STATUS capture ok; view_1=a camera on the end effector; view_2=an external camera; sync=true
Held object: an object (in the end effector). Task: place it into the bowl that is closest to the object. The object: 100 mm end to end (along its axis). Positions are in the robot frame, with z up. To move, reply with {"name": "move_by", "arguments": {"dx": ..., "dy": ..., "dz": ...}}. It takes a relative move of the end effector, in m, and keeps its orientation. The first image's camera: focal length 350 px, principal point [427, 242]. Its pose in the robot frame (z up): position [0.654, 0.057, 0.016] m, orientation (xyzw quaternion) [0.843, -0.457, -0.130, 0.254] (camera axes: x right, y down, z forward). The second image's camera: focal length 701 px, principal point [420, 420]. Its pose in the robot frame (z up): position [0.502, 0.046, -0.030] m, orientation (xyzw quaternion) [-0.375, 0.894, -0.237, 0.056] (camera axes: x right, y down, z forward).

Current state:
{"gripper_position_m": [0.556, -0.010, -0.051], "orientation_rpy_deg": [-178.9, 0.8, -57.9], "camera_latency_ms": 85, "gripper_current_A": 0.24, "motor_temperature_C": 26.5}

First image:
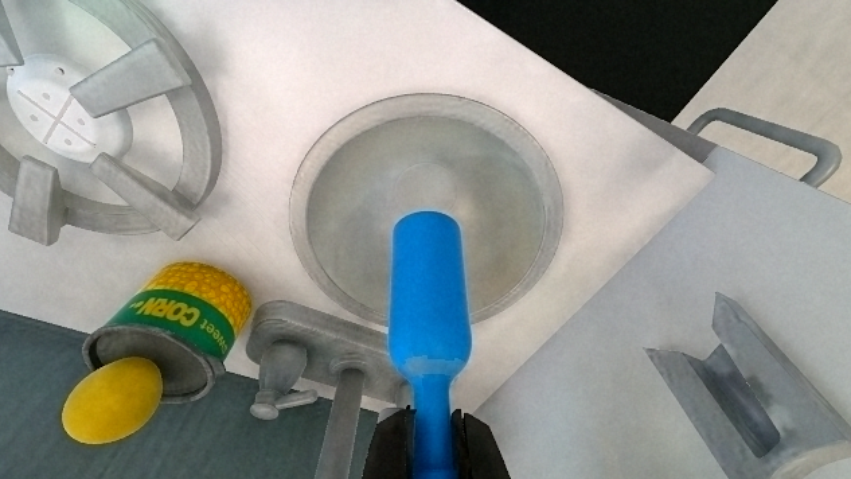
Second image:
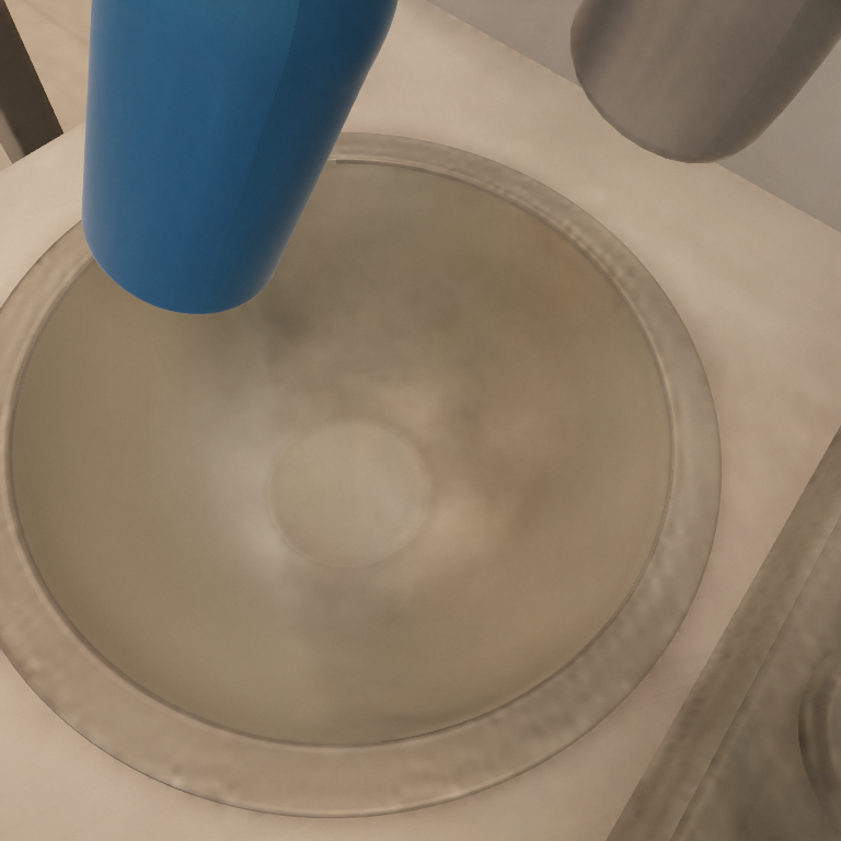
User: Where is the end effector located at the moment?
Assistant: [0.556, -0.010, -0.051]

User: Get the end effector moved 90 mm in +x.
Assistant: {"name": "move_by", "arguments": {"dx": 0.090, "dy": 0.000, "dz": 0.000}}

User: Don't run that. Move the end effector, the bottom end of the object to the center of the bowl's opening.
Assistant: {"name": "move_by", "arguments": {"dx": -0.024, "dy": -0.017, "dz": -0.039}}
